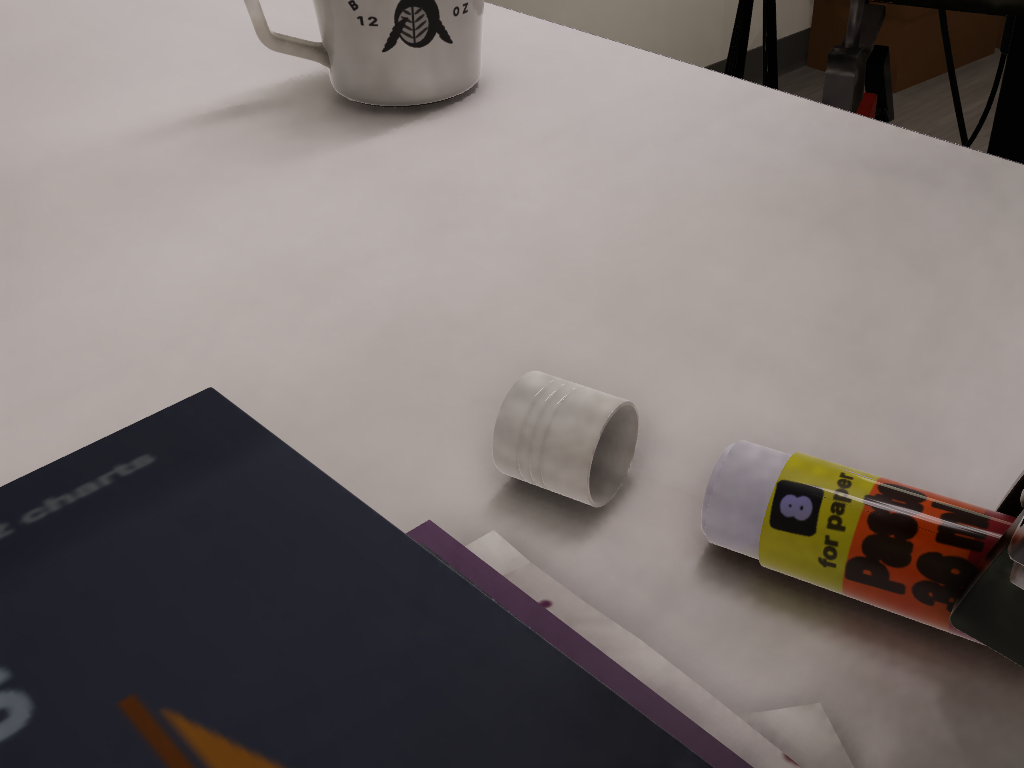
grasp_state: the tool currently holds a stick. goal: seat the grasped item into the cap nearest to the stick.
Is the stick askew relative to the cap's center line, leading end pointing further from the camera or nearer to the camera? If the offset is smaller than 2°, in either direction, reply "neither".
neither

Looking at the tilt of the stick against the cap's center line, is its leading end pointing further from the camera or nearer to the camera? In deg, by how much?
0°

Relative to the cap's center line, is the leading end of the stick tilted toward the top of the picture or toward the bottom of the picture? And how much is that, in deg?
down, 1°

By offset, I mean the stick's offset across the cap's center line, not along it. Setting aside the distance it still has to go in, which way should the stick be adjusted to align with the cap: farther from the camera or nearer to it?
Nearer

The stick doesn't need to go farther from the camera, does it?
No, it doesn't.

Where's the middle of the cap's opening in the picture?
[614, 454]

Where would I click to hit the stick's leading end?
[719, 488]

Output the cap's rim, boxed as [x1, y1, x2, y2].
[589, 405, 638, 503]

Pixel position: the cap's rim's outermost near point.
[595, 448]

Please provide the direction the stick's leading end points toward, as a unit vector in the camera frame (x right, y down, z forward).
[-0.85, -0.26, 0.45]

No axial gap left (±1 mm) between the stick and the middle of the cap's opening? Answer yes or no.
no

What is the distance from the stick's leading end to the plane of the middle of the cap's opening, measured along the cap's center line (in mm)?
28.3 mm

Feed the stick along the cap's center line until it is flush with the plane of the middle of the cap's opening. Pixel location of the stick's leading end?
[618, 454]

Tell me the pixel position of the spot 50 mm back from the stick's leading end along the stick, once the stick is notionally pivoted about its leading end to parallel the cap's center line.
[921, 558]
